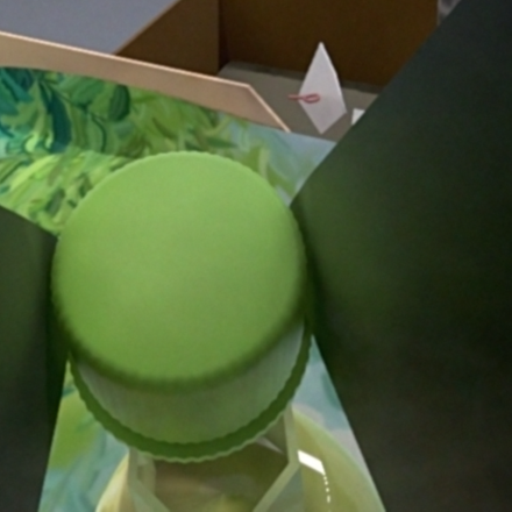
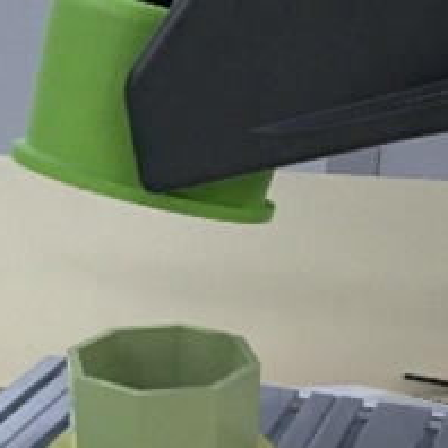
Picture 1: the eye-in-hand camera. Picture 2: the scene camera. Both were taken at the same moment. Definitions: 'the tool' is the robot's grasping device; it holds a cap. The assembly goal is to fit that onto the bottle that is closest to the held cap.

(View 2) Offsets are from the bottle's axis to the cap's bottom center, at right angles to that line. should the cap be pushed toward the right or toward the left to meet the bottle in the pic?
toward the right

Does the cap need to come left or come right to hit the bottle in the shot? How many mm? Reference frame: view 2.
Right, 2.6 mm

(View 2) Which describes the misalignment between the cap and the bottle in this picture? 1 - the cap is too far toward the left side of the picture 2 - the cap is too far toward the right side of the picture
1

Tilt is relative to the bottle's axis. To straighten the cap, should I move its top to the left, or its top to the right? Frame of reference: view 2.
Top to the left

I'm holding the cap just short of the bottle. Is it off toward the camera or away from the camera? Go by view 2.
It's off toward the camera.

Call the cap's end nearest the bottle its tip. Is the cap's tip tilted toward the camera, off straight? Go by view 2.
Yes.
